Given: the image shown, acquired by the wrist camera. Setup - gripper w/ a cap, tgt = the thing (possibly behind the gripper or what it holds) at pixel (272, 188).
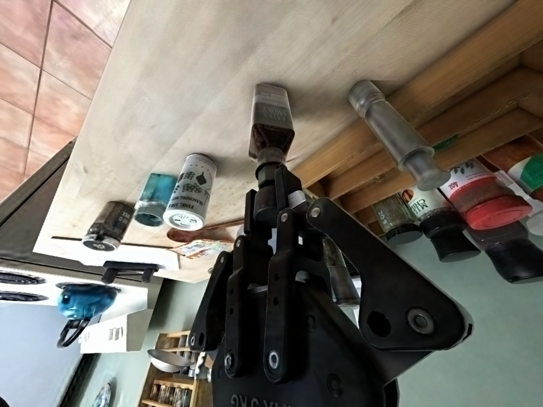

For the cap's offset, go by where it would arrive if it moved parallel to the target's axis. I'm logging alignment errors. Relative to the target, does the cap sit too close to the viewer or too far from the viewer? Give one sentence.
It sits too far from the viewer.
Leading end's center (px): [273, 198]
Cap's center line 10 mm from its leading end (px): [273, 208]
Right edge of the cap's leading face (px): [291, 197]
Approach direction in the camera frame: [-0.03, -0.79, 0.61]
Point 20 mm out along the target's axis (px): [273, 209]
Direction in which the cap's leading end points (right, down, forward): [-0.02, -0.78, 0.62]
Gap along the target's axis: 7.6 mm
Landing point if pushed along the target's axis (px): [272, 190]
